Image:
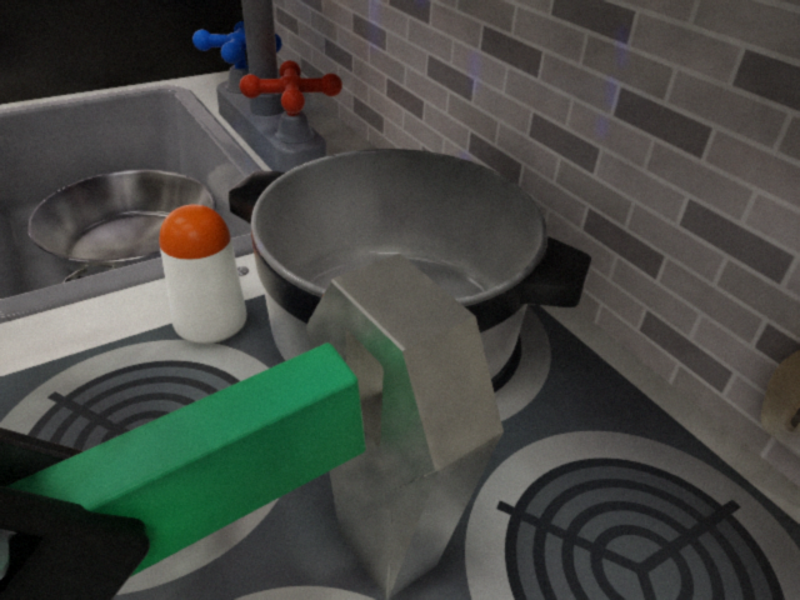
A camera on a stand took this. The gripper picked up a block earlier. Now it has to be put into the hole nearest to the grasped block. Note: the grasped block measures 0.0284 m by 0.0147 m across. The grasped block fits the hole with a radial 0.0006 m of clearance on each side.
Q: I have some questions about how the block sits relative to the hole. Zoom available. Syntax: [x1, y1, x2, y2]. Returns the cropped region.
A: [60, 170, 490, 600]
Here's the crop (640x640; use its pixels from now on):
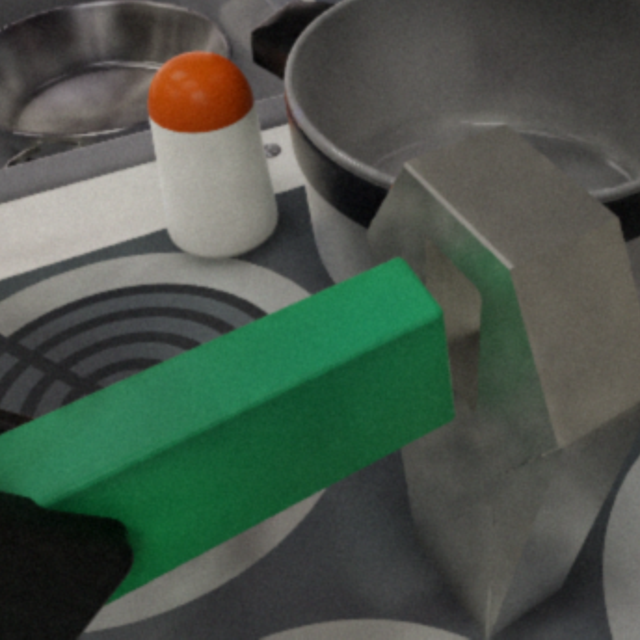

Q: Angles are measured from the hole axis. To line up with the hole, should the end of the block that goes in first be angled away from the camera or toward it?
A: away
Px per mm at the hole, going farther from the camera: 2.3
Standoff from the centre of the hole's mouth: 4.1 mm
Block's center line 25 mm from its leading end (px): (288, 408)
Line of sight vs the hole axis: 67.6°
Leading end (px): (431, 338)

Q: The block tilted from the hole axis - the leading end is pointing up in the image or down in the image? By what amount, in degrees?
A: 0.0°
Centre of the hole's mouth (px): (451, 327)

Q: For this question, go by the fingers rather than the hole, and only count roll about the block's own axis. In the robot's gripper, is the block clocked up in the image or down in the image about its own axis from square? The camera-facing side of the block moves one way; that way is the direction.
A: Down
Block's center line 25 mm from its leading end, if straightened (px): (291, 407)
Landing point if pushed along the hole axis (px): (452, 328)
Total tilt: 6.9°
